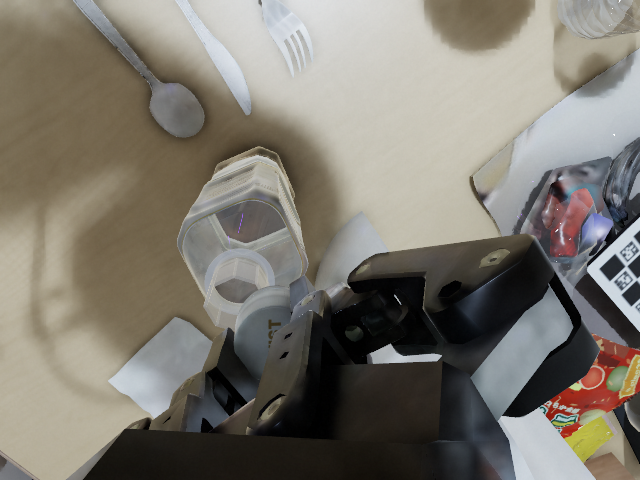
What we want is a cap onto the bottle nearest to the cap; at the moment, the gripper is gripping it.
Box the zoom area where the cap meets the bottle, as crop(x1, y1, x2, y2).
crop(140, 230, 370, 460)
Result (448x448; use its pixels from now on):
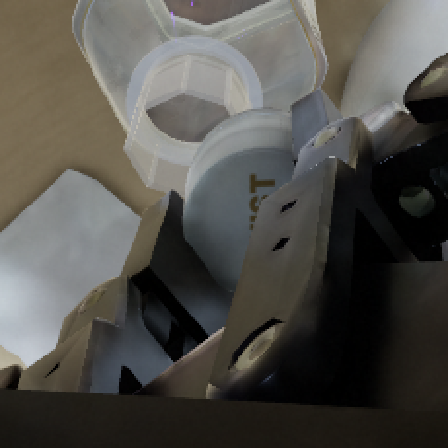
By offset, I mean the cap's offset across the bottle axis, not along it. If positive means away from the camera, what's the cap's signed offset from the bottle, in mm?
+4.7 mm
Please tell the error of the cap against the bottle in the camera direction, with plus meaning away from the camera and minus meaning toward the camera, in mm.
+4.7 mm
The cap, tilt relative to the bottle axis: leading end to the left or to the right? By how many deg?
1° right
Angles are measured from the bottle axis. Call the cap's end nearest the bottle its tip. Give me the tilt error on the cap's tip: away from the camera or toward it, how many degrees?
Away from the camera, 11°
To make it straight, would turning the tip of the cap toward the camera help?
Yes
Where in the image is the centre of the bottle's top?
[188, 145]
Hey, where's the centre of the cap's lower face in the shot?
[262, 182]
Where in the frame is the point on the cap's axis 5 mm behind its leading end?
[262, 190]
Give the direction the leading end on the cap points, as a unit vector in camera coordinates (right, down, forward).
[-0.10, -0.16, 0.98]
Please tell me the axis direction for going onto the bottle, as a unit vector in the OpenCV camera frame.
[-0.10, -0.34, 0.93]
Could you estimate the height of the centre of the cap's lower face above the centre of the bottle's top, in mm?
5.9
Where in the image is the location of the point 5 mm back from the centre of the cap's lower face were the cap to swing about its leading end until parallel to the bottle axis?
[262, 195]
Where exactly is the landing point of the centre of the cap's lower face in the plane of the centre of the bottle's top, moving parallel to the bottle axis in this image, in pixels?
[262, 168]
